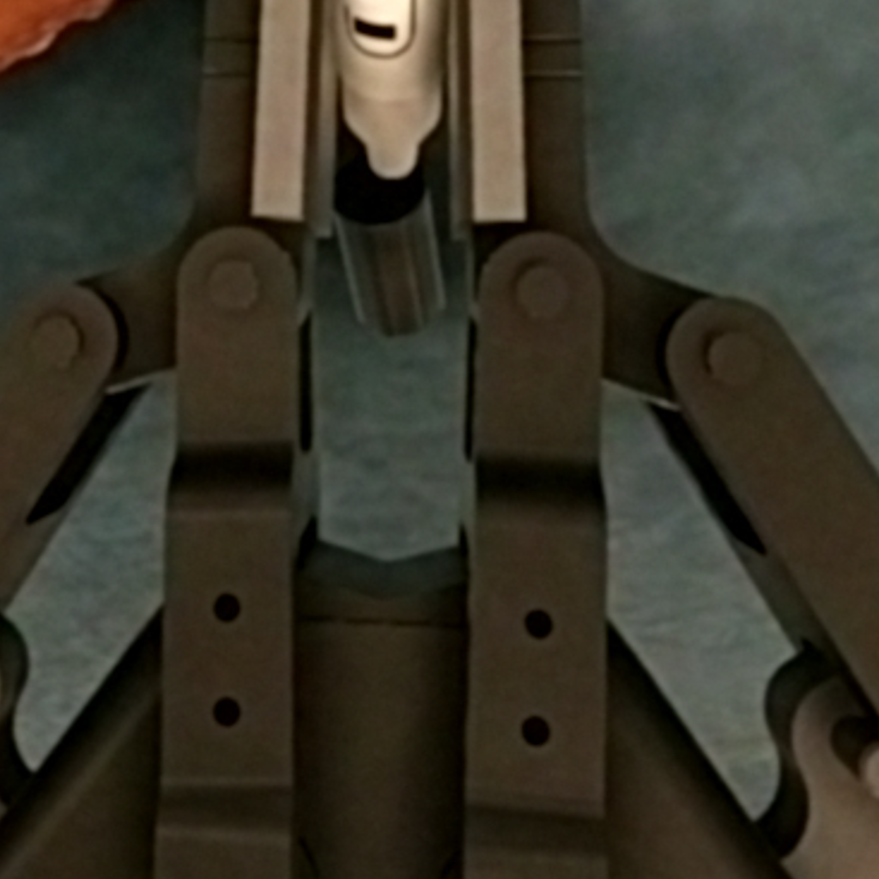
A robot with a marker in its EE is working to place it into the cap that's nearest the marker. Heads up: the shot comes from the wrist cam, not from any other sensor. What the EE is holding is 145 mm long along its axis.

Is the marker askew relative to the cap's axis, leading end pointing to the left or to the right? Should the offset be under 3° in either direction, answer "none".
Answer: left
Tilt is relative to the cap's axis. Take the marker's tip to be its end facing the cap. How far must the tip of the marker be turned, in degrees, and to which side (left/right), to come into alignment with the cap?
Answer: 6 degrees, right
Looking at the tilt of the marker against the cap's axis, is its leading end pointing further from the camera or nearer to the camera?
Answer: further
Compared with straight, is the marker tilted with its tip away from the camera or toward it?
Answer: It's tilted with its tip away from the camera.
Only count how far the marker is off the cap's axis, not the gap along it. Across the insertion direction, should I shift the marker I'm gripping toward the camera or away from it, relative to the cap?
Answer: I should shift it away from the camera.
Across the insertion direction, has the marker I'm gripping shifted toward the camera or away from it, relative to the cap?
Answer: It has shifted toward the camera.
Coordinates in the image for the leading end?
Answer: (392, 185)
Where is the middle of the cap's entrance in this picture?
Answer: (377, 187)
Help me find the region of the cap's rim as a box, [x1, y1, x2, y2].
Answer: [334, 154, 420, 221]
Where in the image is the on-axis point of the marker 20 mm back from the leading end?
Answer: (391, 93)
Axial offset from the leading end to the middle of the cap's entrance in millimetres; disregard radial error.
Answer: 4 mm
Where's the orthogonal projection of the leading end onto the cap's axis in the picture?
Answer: (374, 172)
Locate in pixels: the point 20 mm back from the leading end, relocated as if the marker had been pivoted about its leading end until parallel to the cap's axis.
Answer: (375, 91)
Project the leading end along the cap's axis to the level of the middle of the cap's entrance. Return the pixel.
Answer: (394, 200)
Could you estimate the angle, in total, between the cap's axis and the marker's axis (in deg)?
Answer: 6°
